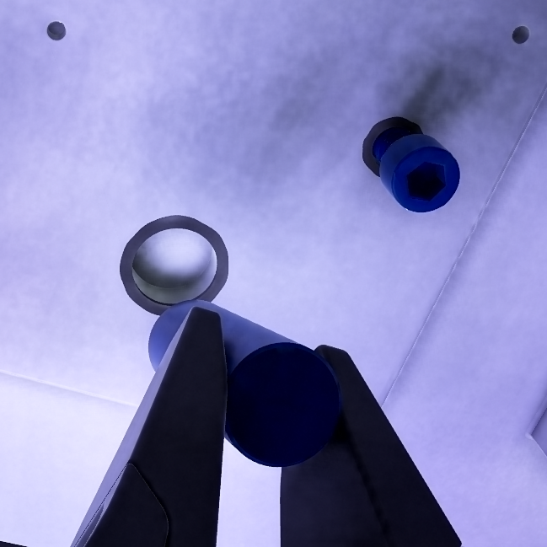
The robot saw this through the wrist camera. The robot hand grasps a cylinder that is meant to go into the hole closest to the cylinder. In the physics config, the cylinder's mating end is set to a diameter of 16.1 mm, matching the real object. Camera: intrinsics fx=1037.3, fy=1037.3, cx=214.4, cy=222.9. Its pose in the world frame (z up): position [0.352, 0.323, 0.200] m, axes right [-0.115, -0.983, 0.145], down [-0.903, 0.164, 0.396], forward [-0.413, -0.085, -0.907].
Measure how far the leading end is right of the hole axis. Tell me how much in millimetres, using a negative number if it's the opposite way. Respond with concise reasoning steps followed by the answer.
Leading end at (193, 345), hole at (175, 267)
Gap along the axis ≈ 29.8 mm
Pushed straight in, it lands at (174, 270)
Its miss has a component of 1.3 px left
Scale that way ≈ 5.03 px/mm
Offset = 1.3 / 5.03 = 0.3 mm
Answer: -0.3

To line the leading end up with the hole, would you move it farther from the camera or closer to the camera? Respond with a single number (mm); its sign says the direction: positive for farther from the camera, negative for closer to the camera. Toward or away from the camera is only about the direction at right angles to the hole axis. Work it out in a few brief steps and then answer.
Leading end at (193, 345), hole at (175, 267)
Gap along the axis ≈ 29.8 mm
Pushed straight in, it lands at (174, 270)
Its miss has a component of 2.1 px farther from the camera
Scale that way ≈ 4.49 px/mm
Offset = 2.1 / 4.49 = 0.5 mm
Answer: -0.5

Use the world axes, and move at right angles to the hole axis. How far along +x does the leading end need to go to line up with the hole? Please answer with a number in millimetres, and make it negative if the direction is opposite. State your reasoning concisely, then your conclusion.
Move right ≈ 0.3 mm, along [0.09, -1.00, 0.00]
Move farther from the camera ≈ -0.5 mm, along [-1.00, -0.09, 0.00]
x: 0.3 × 0.09 + -0.5 × -1.0 = 0.5 mm
Answer: 0.5

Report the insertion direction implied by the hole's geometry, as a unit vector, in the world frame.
[0.00, 0.00, -1.00]

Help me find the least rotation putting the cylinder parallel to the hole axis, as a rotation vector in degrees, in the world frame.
[-9, -19, 0]

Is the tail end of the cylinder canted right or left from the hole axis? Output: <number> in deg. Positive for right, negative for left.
11

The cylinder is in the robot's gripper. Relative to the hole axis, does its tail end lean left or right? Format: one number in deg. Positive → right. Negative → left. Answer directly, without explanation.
11

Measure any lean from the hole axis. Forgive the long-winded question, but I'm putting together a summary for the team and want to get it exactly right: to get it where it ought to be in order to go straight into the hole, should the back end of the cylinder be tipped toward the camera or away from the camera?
Away

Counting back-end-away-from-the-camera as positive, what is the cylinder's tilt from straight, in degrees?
-19 degrees

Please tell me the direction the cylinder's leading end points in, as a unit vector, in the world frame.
[-0.33, 0.16, -0.93]
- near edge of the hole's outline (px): (165, 229)
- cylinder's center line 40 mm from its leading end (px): (262, 391)
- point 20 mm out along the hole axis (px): (187, 315)
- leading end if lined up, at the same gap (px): (194, 342)
